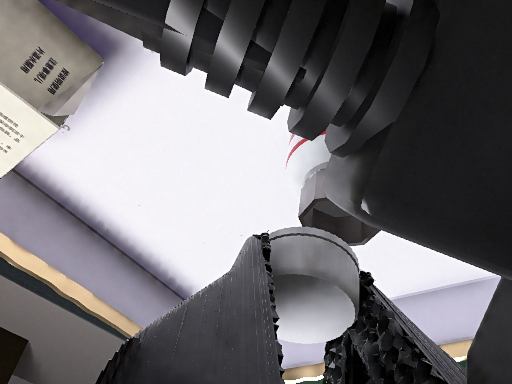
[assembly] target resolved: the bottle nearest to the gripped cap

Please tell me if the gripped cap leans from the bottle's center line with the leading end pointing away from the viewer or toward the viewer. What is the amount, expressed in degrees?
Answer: away, 8.1°

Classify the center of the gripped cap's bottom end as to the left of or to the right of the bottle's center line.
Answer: left

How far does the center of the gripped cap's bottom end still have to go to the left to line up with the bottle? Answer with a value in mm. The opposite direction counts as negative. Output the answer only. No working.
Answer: -9.4

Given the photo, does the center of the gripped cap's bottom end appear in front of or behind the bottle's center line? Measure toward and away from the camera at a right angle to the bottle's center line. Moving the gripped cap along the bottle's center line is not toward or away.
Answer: behind

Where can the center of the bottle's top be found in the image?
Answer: x=340, y=222

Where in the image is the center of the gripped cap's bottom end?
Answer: x=303, y=265

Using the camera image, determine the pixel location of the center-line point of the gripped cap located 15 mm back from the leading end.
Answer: x=299, y=310

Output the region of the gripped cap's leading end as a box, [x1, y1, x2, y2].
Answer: [250, 225, 359, 301]

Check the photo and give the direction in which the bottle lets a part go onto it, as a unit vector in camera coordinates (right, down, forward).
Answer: [0.14, -0.73, 0.67]

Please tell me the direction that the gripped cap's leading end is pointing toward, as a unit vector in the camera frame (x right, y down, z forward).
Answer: [0.15, -0.62, 0.77]

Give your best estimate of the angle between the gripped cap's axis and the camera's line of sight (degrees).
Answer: 47.4°

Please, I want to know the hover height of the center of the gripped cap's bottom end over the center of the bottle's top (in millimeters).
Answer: 15.1 mm

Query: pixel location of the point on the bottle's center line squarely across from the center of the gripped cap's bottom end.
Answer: x=338, y=266

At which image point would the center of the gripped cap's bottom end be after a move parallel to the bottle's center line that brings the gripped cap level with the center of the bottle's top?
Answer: x=307, y=223
